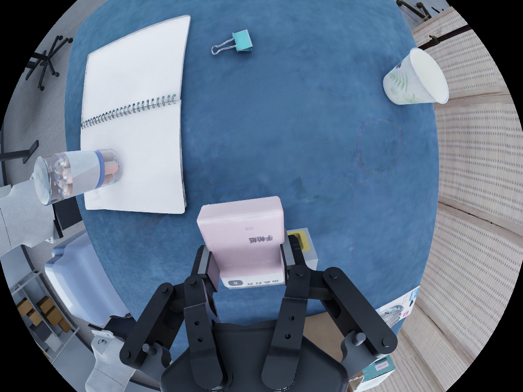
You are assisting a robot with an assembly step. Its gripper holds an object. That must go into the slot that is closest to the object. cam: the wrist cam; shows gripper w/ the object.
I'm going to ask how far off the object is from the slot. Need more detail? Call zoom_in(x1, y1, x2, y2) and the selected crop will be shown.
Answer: zoom_in(130, 172, 350, 392)
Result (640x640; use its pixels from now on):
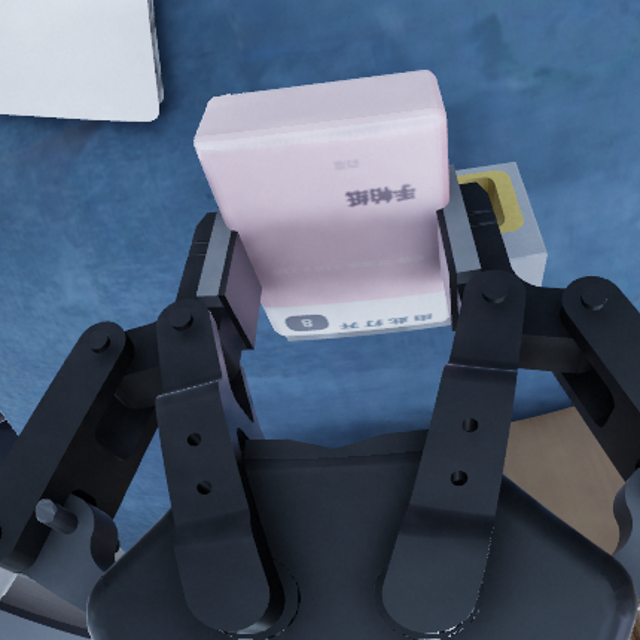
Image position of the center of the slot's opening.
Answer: (422, 211)
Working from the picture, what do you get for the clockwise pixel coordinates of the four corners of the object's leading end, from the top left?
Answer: (283, 286), (442, 270), (451, 322), (279, 339)
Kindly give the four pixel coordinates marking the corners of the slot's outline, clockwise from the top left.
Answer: (343, 195), (492, 175), (507, 225), (344, 247)
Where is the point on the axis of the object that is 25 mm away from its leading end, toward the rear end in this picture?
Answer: (349, 253)
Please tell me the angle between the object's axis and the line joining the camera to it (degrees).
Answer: 36
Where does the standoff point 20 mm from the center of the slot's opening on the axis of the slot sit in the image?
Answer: (418, 171)
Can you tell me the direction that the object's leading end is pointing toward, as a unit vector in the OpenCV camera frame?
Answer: [0.12, 0.86, 0.49]
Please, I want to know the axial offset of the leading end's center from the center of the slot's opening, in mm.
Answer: 1
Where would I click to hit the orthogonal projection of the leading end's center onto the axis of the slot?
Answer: (421, 209)
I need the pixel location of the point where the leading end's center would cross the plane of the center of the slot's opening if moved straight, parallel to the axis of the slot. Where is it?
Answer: (363, 307)
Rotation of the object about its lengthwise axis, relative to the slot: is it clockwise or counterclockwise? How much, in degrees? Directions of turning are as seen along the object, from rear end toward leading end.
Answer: 0 degrees
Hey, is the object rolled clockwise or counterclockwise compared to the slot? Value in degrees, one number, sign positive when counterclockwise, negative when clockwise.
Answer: 0
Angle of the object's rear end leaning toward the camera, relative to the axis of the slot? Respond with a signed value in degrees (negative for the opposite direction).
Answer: -5
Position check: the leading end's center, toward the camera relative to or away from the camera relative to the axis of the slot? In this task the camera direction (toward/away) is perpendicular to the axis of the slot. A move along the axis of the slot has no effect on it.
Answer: toward
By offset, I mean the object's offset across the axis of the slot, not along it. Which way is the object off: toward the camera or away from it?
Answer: Toward the camera, 35 mm.
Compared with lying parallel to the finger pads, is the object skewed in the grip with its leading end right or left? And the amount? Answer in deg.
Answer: 0 degrees
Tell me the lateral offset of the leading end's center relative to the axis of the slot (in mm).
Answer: 42
